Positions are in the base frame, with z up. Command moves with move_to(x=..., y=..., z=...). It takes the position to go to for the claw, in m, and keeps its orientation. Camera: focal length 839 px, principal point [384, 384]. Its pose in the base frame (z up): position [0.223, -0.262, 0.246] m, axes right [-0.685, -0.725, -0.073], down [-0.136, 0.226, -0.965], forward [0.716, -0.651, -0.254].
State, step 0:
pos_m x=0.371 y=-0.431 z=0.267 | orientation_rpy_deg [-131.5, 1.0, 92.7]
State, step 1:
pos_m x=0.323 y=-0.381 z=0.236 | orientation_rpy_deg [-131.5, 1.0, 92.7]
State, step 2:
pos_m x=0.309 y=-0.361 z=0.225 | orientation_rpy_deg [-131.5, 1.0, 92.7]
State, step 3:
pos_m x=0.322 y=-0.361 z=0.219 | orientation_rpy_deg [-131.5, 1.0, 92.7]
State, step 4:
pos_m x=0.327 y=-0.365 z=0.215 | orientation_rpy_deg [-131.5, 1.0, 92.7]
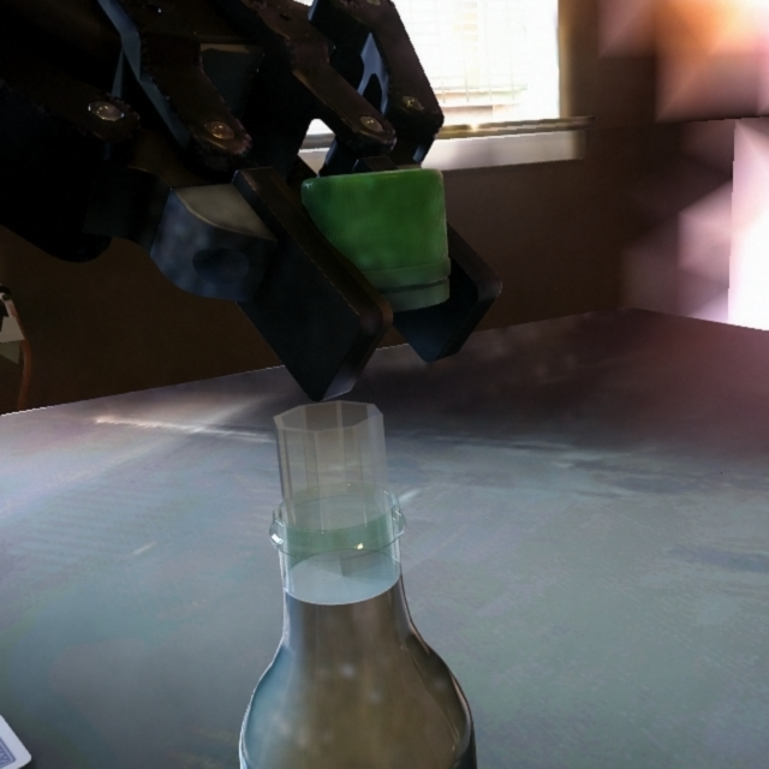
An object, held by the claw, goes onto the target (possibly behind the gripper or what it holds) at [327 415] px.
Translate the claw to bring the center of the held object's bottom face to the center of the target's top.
move_to(x=0.332, y=-0.354, z=0.195)
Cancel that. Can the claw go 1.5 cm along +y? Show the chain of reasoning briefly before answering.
Now at x=0.327 y=-0.365 z=0.215
Move by x=0.000 y=0.015 z=0.000
x: 0.327 + 0.000 = 0.327
y: -0.365 + 0.015 = -0.350
z: 0.215 + 0.000 = 0.215
Final answer: move_to(x=0.327, y=-0.350, z=0.215)
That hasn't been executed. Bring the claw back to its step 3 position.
move_to(x=0.322, y=-0.361, z=0.219)
